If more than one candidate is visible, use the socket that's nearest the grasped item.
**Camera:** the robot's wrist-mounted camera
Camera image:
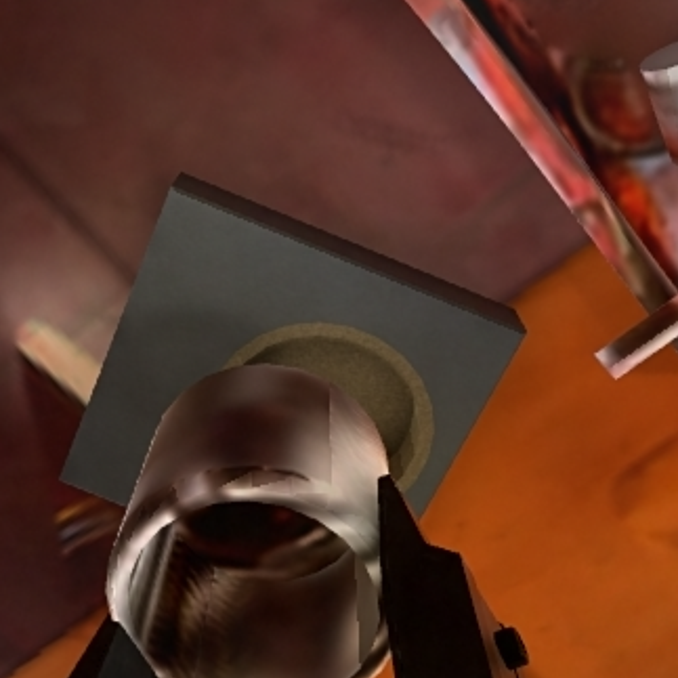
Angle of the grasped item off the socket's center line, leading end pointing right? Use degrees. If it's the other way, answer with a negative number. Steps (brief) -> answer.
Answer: Leading end at (267, 472)
30 mm back along its center line: (256, 554)
If it were straight, that would be at (258, 554)
The difference has a component of 2.0 px left
At about 5.23 px/mm, that's 2.0 / 5.23 = 0.4 mm
Its rear end leans asin(0.4 / 30) = 1° that way, so its leading end points right
Answer: +1

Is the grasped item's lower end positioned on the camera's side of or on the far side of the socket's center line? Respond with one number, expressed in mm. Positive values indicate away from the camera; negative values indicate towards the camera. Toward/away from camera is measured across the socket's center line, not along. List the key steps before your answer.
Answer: Leading end at (267, 472), socket at (317, 427)
Gap along the axis ≈ 44.4 mm
Pushed straight in, it lands at (276, 385)
Its miss has a component of 39.4 px towards the camera
Scale that way ≈ 3.32 px/mm
Offset = 39.4 / 3.32 = 11.9 mm
Answer: -11.9

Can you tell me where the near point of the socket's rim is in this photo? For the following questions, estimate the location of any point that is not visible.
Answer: (323, 335)

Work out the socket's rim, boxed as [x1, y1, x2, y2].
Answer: [217, 335, 419, 513]
